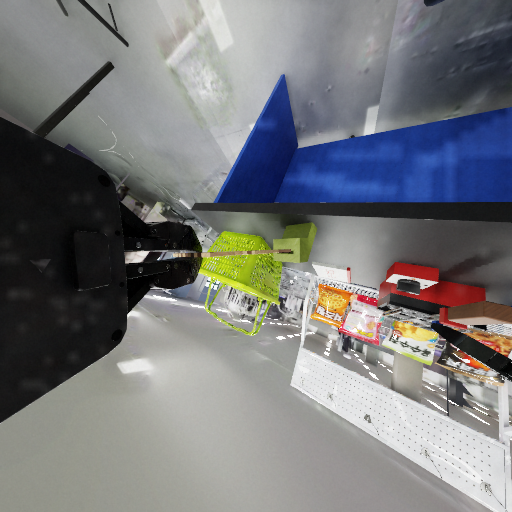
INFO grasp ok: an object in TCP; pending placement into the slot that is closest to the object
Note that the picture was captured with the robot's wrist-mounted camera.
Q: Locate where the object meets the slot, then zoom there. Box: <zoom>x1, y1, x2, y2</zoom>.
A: <zoom>220, 210, 320, 310</zoom>
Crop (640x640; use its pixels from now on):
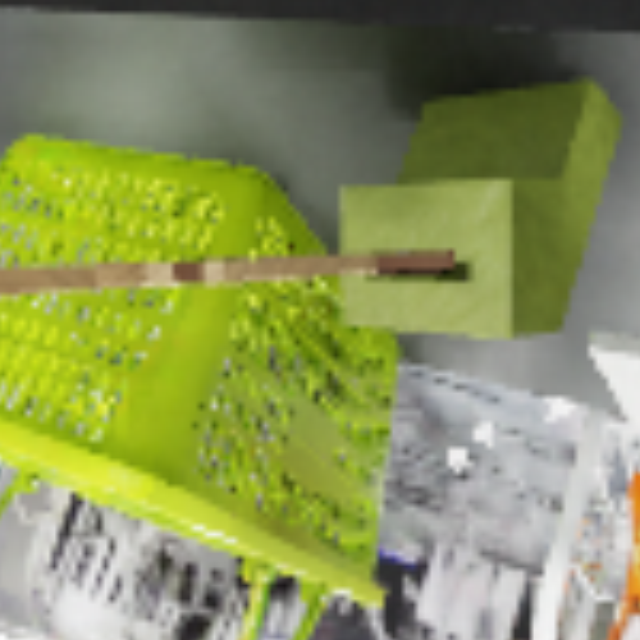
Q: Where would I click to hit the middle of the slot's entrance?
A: (415, 270)
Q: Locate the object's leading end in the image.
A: (370, 260)
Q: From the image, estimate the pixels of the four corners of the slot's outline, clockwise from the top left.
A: (364, 259), (470, 261), (470, 281), (365, 278)
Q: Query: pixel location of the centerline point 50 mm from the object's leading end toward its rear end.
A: (267, 264)
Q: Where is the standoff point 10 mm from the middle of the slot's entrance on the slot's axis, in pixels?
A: (396, 271)
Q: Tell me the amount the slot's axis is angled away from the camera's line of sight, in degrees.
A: 38°
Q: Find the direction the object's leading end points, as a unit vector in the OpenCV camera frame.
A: [0.73, -0.05, 0.68]
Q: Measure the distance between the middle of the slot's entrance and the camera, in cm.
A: 33.9 cm
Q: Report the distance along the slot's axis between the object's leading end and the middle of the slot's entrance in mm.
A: Hard to tell at this size: about 0 to 17 mm. A closer look would help.
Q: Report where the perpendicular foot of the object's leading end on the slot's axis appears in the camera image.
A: (392, 271)
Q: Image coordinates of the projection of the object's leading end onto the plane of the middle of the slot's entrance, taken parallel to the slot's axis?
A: (393, 258)
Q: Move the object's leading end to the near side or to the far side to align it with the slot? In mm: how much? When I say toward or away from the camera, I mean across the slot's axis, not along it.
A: Hard to tell from this view: probably between 18.0 mm to the near side and 6.0 mm to the near side. I'd look again from closer, or from another side.
